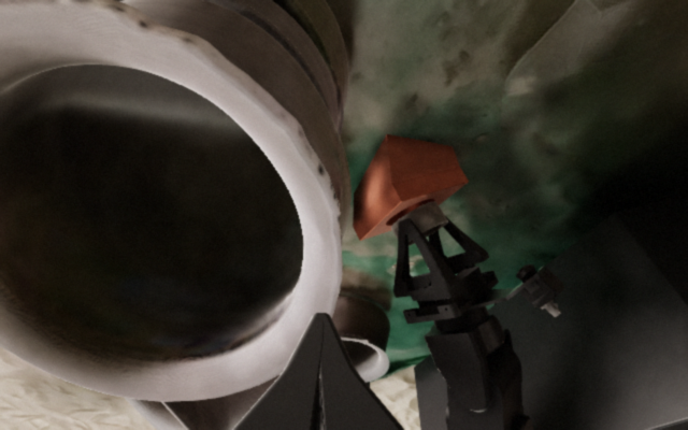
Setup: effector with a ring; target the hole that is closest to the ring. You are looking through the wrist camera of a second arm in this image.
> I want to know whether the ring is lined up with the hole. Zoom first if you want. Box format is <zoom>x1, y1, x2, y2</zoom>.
<zoom>370, 160, 480, 270</zoom>
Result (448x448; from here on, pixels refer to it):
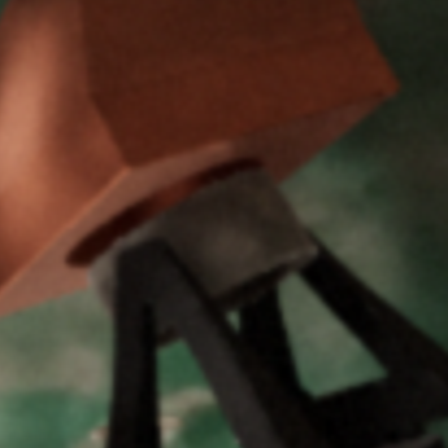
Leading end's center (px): (176, 224)
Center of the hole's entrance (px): (163, 214)
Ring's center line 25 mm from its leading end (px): (223, 302)
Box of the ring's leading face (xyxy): [85, 167, 268, 278]
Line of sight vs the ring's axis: 80 degrees
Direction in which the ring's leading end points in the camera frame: [-0.46, -0.85, 0.26]
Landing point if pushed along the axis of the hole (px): (166, 206)
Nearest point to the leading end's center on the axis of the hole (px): (173, 232)

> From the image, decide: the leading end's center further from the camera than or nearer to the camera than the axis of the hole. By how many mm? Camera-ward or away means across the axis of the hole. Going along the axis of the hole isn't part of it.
Hard to tell from this view: somewhere between 12.0 mm nearer and 13.0 mm further. A closer look or another angle would help.

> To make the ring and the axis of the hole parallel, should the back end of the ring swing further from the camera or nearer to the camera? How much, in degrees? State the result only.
Nearer, 2 degrees

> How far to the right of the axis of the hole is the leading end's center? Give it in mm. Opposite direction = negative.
1.8
